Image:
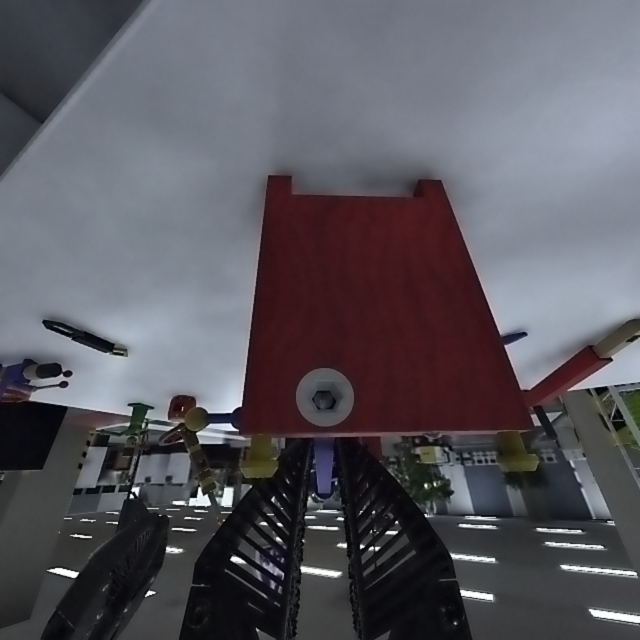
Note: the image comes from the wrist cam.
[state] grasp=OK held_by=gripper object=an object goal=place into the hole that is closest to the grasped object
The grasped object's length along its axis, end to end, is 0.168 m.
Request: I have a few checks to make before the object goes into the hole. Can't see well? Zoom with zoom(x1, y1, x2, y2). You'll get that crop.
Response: zoom(270, 350, 370, 450)
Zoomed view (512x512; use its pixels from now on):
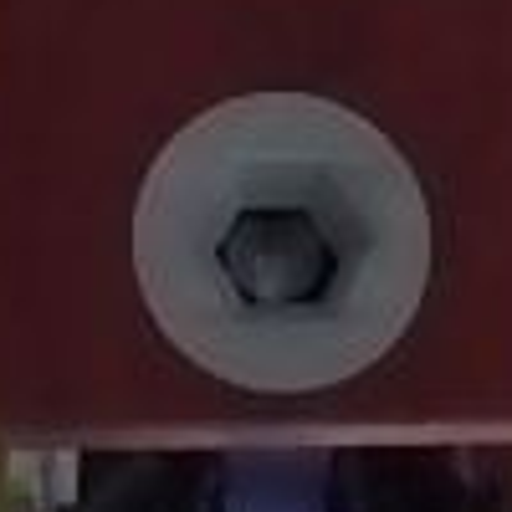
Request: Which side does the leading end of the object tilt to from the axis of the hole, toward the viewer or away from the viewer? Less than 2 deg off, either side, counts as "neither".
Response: away
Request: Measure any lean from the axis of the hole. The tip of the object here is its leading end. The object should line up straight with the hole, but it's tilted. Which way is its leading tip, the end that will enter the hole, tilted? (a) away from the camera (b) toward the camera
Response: a
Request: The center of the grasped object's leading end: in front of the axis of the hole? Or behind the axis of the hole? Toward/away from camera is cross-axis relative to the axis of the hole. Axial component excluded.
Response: behind
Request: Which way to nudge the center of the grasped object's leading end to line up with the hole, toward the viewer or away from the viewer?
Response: toward
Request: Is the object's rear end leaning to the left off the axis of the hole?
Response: no
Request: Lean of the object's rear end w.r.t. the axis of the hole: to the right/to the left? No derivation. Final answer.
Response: right
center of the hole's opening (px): (273, 270)
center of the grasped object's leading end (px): (273, 192)
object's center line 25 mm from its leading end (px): (274, 360)
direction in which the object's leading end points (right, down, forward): [-0.01, -0.66, -0.75]
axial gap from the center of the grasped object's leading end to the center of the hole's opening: 1 mm
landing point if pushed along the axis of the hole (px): (274, 186)
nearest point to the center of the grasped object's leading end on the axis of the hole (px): (272, 275)
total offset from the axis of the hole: 5 mm
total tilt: 12 deg
